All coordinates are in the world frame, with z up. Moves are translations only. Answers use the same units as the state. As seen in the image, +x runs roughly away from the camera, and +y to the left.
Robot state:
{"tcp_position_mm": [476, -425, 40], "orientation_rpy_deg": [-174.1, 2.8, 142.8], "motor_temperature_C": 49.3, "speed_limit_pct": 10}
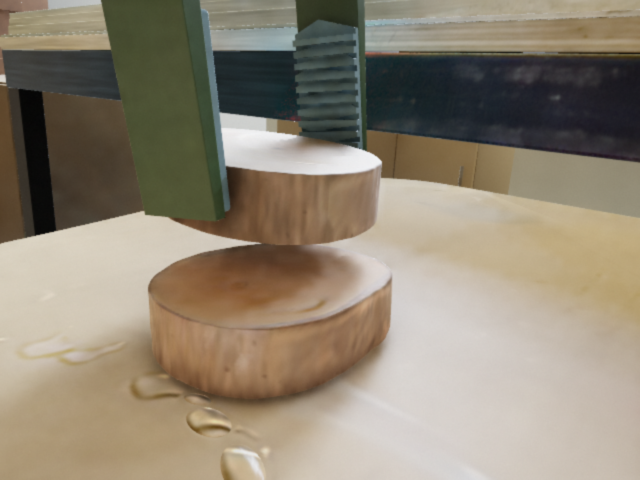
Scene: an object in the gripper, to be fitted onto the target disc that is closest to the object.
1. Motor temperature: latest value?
49.3 C
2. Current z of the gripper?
40 mm
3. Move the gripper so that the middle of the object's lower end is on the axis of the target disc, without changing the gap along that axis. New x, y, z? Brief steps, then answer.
Now at [476, -425, 40]
Move by [-25, -3, 0]
x: 476 - 25 = 451
y: -425 - 3 = -428
z: 40 + 0 = 40
So: [451, -428, 40]
